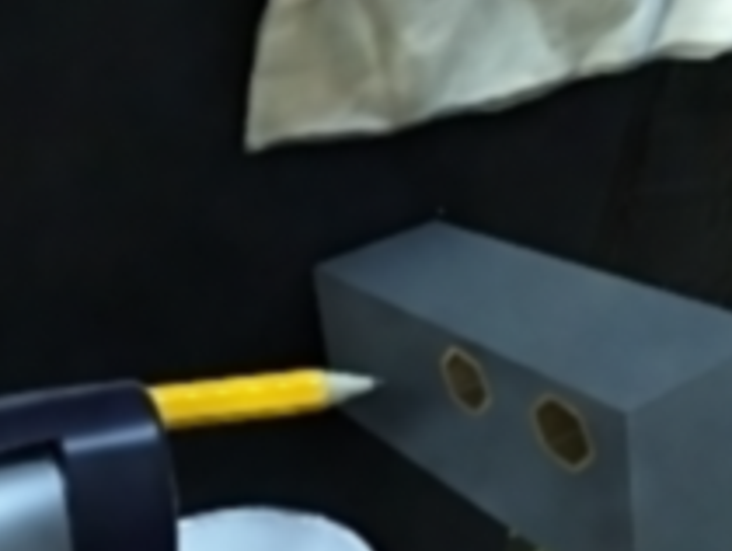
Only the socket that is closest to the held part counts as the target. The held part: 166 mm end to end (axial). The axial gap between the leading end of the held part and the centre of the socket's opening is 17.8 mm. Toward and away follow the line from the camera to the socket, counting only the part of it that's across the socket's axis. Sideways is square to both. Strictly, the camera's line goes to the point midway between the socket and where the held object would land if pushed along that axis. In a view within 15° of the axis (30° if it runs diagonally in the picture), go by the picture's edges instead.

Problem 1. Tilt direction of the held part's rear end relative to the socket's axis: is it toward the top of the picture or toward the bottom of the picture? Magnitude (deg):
Up, 16°

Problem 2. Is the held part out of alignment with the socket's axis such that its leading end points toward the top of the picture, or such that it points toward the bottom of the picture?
Down

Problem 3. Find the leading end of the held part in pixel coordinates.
(383,382)

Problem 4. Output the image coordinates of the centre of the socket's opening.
(465,381)

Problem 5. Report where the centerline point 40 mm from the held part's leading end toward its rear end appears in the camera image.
(188,404)

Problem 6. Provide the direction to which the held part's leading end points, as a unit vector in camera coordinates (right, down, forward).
[0.96, -0.05, 0.27]

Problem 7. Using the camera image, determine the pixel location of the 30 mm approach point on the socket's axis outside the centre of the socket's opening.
(345,437)

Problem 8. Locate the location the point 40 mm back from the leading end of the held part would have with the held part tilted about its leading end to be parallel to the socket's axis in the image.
(206,461)

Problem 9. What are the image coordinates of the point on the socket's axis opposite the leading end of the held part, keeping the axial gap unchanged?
(395,413)

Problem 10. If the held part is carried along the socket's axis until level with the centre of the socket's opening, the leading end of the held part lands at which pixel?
(453,350)

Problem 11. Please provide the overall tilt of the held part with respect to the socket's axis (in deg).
16°
